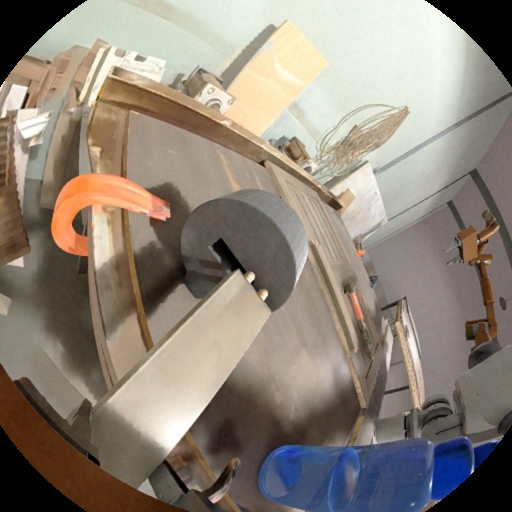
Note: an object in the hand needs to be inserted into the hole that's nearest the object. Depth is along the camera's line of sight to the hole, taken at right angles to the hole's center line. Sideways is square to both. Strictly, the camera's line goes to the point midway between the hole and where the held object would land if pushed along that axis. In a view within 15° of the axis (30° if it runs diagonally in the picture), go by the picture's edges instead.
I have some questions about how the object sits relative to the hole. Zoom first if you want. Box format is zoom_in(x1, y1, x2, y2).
zoom_in(110, 230, 360, 480)
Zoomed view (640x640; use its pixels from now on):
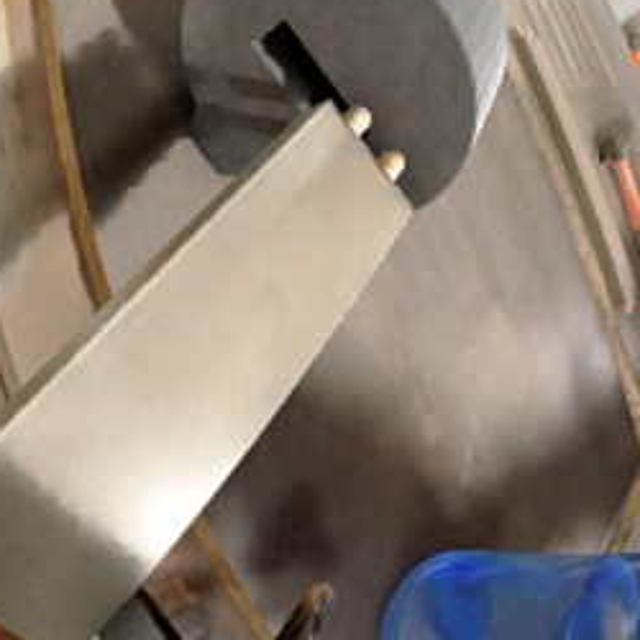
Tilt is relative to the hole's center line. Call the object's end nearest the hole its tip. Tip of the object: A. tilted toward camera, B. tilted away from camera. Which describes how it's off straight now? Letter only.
A
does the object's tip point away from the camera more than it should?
no
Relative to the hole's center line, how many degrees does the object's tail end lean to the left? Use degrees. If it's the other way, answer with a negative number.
1
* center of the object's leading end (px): [378, 136]
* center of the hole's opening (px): [309, 89]
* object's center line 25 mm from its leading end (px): [341, 182]
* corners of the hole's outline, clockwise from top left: [250, 44], [284, 17], [370, 135], [332, 153]
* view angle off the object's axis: 47 degrees
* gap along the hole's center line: 2.4 mm
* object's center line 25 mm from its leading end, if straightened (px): [347, 179]
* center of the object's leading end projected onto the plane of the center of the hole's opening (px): [381, 133]
